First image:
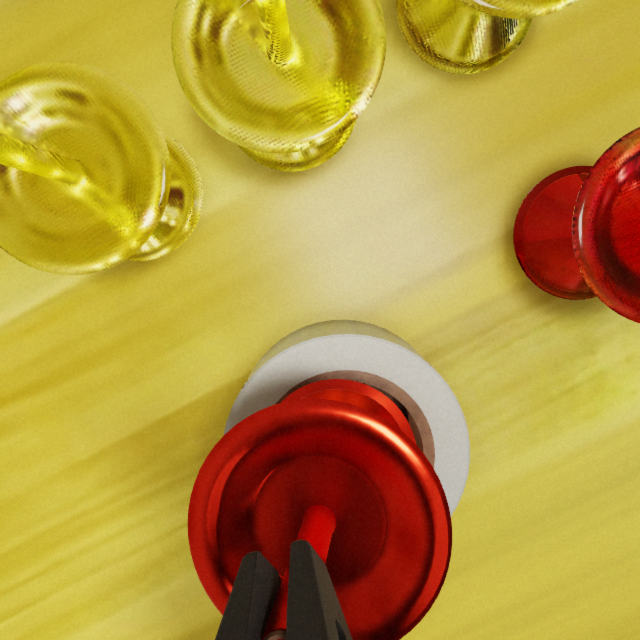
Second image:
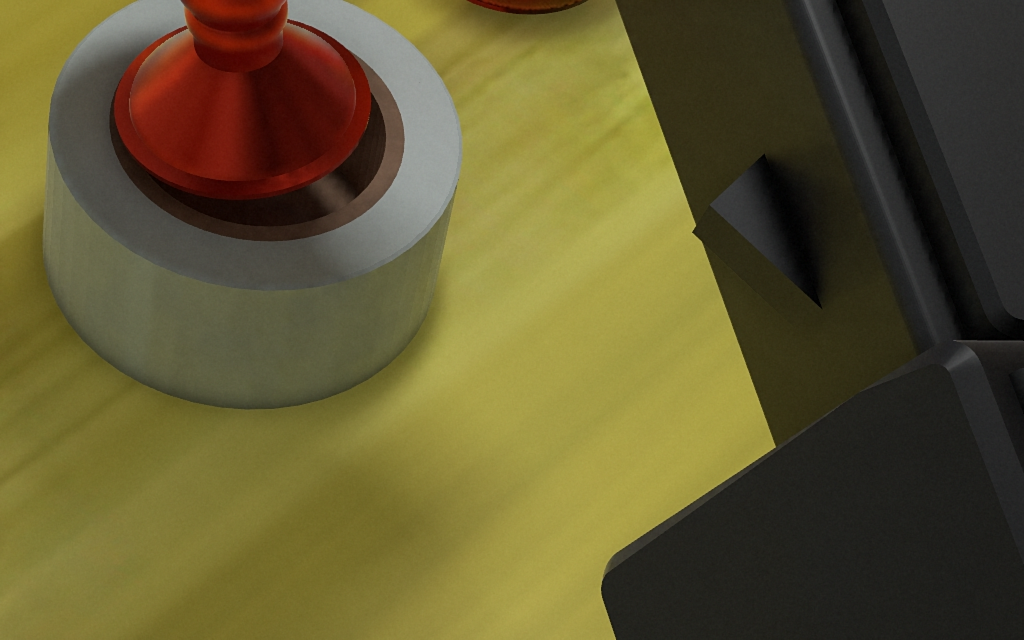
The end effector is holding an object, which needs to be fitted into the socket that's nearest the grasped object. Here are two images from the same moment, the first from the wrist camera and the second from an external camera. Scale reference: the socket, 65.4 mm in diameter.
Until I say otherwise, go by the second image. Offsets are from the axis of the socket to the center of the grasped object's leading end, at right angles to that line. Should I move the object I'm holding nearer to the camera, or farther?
I should move it nearer.

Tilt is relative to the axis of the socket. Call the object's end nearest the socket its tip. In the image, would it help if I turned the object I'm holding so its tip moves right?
No

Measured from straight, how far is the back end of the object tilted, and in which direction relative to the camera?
2.4°, away from the camera

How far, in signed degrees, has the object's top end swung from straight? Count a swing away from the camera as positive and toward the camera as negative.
+2.4°

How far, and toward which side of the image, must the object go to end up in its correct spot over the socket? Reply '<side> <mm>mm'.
right 4.3mm
